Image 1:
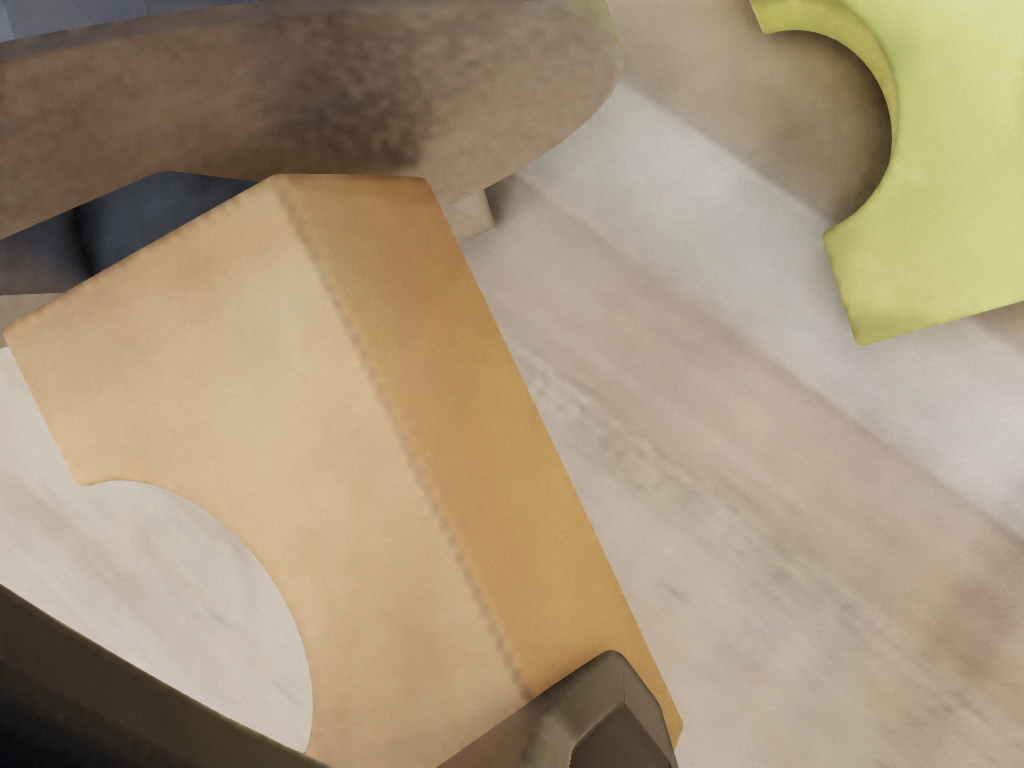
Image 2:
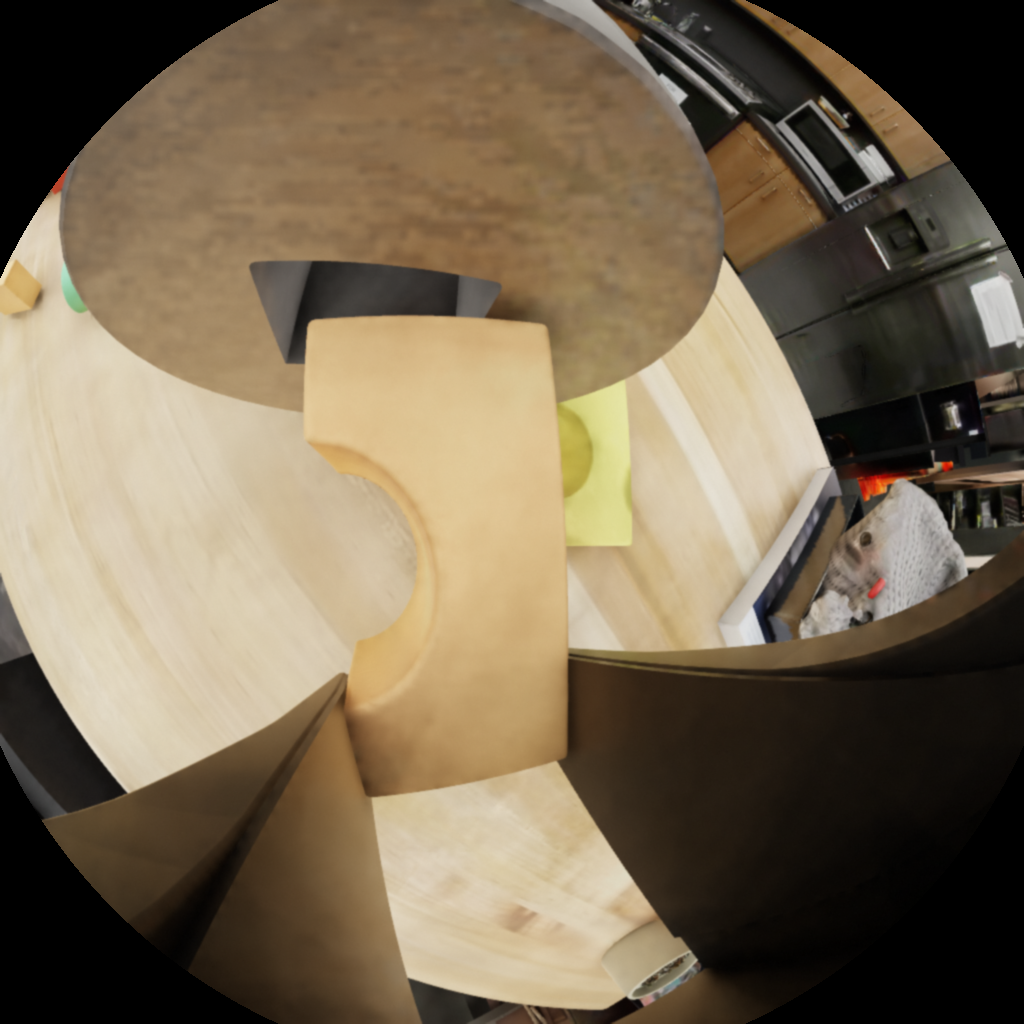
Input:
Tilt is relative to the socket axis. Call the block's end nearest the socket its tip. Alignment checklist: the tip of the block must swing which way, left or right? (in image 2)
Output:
right
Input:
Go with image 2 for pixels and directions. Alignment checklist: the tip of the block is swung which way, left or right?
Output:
left
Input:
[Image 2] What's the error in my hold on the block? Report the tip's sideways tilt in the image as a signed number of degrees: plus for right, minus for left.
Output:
-6°
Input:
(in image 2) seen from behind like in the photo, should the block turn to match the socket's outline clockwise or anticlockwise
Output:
clockwise
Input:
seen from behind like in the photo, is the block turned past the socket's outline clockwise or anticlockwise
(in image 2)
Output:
anticlockwise
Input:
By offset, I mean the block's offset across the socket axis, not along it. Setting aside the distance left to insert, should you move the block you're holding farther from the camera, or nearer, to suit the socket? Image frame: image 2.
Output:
Nearer
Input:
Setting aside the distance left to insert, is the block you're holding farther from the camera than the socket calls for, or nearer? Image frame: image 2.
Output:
Farther
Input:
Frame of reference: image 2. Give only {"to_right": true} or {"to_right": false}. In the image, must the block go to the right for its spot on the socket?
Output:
{"to_right": false}
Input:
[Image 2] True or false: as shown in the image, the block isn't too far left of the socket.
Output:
True
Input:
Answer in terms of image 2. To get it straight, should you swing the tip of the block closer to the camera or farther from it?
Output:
farther
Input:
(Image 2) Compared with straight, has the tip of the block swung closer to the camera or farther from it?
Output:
closer
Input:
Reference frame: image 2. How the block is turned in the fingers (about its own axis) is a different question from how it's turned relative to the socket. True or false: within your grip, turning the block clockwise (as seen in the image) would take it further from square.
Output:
False
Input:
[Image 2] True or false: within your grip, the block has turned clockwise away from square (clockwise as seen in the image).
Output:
False
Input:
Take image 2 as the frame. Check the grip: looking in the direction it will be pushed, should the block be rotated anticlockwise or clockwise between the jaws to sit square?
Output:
It should be rotated clockwise between the jaws.
